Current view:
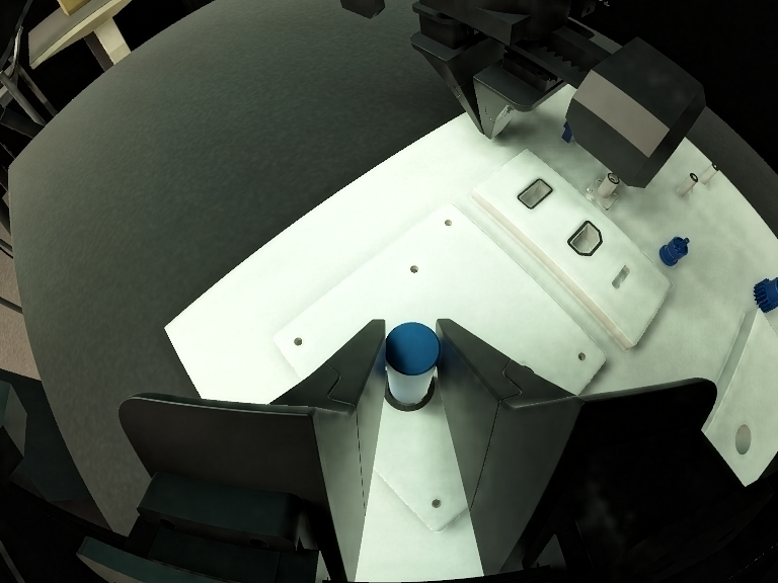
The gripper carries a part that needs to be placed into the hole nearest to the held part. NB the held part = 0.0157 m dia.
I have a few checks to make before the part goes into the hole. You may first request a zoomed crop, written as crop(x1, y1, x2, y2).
crop(340, 320, 450, 430)
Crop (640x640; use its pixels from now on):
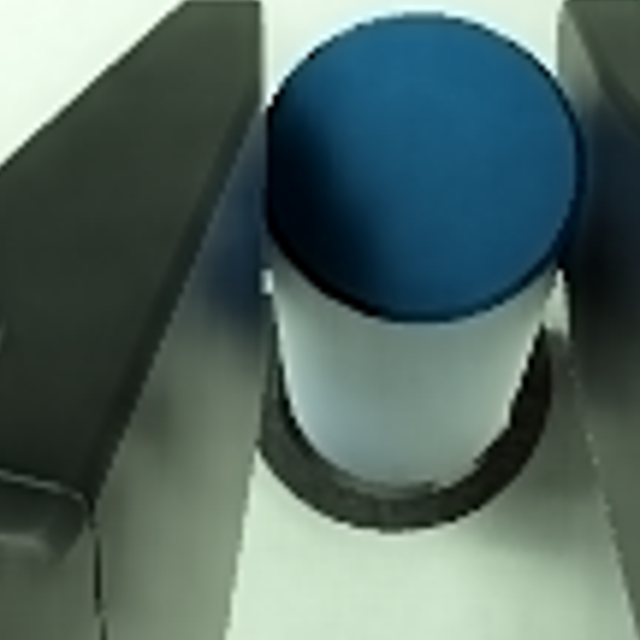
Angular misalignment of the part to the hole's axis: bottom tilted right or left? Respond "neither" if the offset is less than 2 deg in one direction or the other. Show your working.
Bottom at [400, 375]
30 mm back along its center line: [411, 264]
If it were straight, that would be at [411, 312]
The difference has a component of 1.0 px right
At about 18.05 px/mm, that's 1.0 / 18.05 = 0.1 mm
Its upper end leans asin(0.1 / 30) = 0° that way
Answer: neither
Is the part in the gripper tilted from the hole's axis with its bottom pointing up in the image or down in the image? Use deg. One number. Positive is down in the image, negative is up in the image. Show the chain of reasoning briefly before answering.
Bottom at [400, 375]
30 mm back along its center line: [411, 264]
If it were straight, that would be at [411, 312]
The difference has a component of 47.7 px up in the image
At about 17.53 px/mm, that's 47.7 / 17.53 = 2.7 mm
Its upper end leans asin(2.7 / 30) = 5° that way, so its bottom points down in the image
Answer: 5
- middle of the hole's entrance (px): [396, 378]
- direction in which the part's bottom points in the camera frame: [0.03, 0.45, 0.89]
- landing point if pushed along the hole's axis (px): [400, 380]
